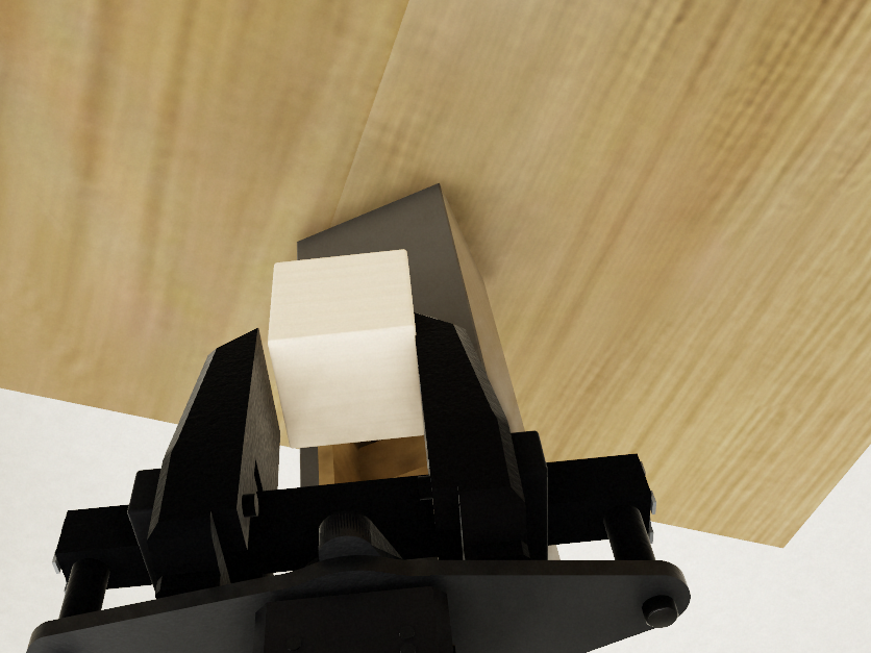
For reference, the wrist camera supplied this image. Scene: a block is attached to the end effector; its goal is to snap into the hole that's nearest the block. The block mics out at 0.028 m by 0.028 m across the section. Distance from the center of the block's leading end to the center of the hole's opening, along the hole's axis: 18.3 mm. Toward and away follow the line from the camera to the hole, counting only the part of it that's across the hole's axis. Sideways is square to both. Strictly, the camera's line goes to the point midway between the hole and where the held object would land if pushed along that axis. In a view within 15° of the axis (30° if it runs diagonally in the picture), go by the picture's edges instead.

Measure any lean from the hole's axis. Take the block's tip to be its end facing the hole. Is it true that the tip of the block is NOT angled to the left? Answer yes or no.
no

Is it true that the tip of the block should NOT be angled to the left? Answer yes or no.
yes

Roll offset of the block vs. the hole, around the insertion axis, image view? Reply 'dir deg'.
cw 2

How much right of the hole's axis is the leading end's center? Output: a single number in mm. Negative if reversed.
-5

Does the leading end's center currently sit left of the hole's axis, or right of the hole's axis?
Left

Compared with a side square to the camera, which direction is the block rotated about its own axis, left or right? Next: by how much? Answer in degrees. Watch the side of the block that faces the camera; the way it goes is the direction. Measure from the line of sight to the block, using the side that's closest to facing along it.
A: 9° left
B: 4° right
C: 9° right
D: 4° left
D

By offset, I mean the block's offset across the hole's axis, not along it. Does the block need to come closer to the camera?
No.

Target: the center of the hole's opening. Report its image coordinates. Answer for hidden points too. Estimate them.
(395, 425)

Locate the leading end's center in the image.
(356, 399)

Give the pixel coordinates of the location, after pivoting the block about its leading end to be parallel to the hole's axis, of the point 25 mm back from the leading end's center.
(305, 314)

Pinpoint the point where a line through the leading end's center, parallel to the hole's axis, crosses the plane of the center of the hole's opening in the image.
(389, 454)

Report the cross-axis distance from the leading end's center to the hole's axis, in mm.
9 mm
